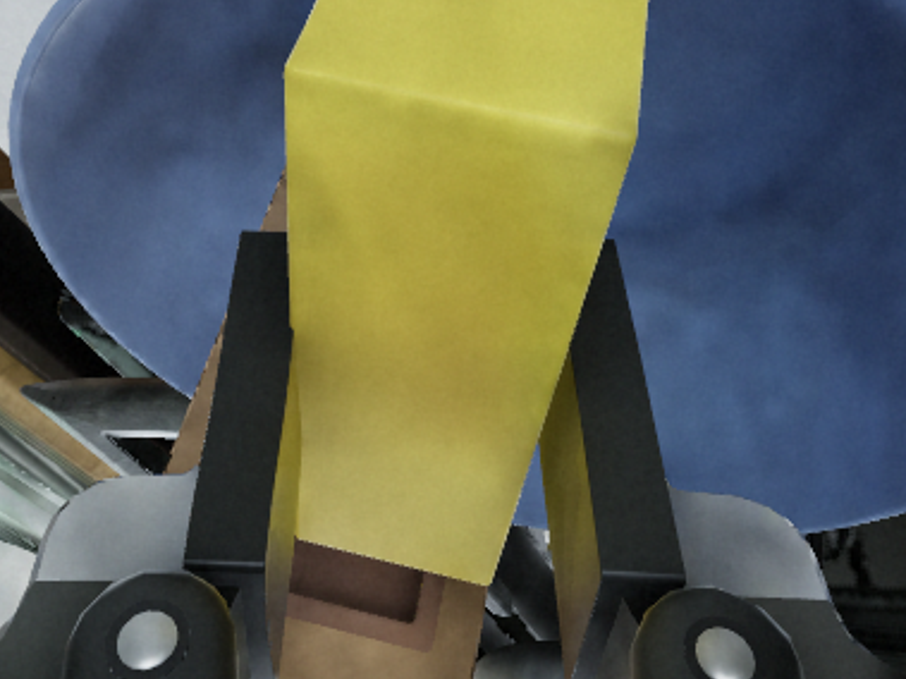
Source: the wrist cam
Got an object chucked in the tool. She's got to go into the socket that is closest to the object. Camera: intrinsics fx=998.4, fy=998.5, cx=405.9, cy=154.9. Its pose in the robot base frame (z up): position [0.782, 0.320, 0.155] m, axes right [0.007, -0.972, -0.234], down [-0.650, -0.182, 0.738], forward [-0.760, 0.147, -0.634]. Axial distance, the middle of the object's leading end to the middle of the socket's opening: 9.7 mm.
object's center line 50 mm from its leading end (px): (448, 240)

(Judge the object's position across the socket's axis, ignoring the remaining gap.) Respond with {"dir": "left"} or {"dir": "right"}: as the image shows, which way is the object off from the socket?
{"dir": "right"}

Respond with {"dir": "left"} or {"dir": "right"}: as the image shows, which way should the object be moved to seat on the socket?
{"dir": "left"}

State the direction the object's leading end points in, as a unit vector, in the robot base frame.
[-1.00, 0.04, 0.08]

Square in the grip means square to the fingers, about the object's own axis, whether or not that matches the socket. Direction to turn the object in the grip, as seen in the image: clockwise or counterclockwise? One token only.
counterclockwise

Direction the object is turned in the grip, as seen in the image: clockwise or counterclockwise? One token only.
clockwise

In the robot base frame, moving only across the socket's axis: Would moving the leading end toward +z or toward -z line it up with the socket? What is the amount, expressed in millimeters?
+z, 2.7 mm

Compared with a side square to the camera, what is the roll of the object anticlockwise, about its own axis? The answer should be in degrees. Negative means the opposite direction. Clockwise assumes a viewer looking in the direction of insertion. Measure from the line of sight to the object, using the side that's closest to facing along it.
-4
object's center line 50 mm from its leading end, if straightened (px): (444, 272)
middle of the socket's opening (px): (340, 500)
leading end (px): (412, 472)

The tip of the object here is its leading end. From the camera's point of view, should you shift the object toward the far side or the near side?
The near side

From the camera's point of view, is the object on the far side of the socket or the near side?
The far side

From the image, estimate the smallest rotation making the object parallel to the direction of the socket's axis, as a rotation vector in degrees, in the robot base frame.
[0, -5, -1]
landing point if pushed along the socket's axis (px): (408, 498)

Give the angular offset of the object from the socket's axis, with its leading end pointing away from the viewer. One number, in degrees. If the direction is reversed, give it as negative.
-5

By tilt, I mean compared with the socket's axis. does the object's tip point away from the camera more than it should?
no
